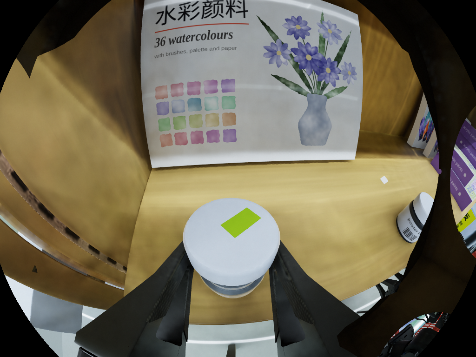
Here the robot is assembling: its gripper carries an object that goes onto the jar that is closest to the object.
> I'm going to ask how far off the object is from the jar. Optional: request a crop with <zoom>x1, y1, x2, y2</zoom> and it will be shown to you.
<zoom>180, 190, 330, 340</zoom>
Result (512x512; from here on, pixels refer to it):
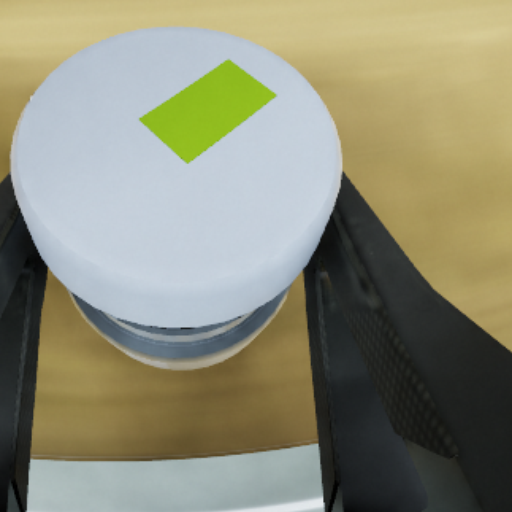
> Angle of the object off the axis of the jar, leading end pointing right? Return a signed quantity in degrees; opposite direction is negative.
-2
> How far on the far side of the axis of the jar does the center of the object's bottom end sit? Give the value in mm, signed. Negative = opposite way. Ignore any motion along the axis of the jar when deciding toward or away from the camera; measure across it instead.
+0.7
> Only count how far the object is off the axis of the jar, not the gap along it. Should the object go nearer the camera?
Yes
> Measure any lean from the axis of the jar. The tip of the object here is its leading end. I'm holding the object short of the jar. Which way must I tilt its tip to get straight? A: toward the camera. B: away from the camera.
B
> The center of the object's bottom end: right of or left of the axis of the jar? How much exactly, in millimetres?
right, 0.3 mm
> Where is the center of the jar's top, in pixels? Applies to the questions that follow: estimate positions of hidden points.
(176, 224)
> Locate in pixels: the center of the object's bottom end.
(176, 188)
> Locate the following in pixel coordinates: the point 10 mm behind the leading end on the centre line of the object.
(176, 151)
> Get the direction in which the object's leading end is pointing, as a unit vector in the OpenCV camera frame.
[-0.03, 0.81, 0.59]
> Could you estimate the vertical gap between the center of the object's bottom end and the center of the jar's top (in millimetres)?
17.0 mm
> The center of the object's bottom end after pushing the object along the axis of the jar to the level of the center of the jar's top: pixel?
(177, 220)
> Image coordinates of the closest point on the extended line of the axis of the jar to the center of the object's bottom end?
(174, 192)
